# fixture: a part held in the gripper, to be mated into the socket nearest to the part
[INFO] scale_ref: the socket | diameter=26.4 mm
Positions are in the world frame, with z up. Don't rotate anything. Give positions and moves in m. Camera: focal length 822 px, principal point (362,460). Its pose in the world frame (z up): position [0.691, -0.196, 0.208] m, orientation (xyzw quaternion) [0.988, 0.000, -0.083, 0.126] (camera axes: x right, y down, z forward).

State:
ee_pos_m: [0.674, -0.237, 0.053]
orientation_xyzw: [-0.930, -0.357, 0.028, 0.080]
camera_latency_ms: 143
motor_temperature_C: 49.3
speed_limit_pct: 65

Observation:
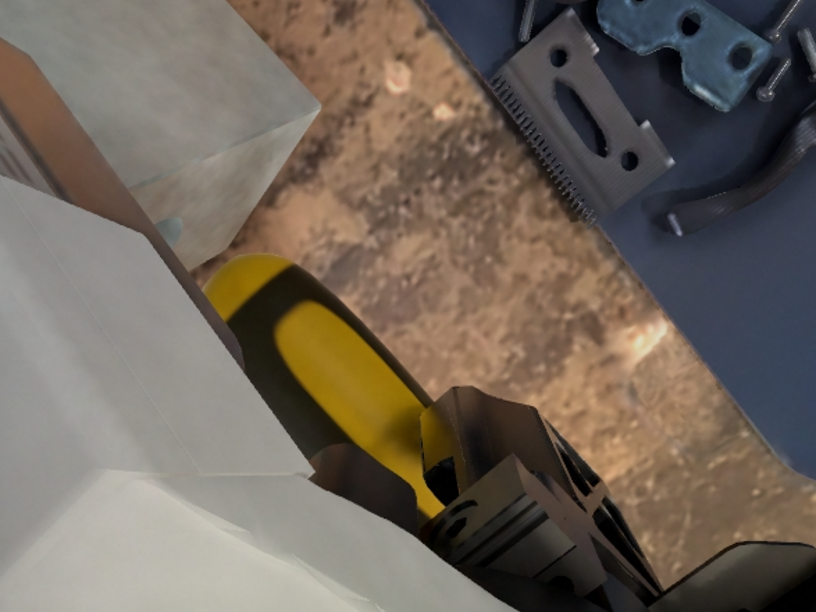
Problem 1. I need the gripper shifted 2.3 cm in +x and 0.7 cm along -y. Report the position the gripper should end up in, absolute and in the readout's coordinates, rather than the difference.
[0.697, -0.244, 0.053]
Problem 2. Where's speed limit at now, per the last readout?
65%
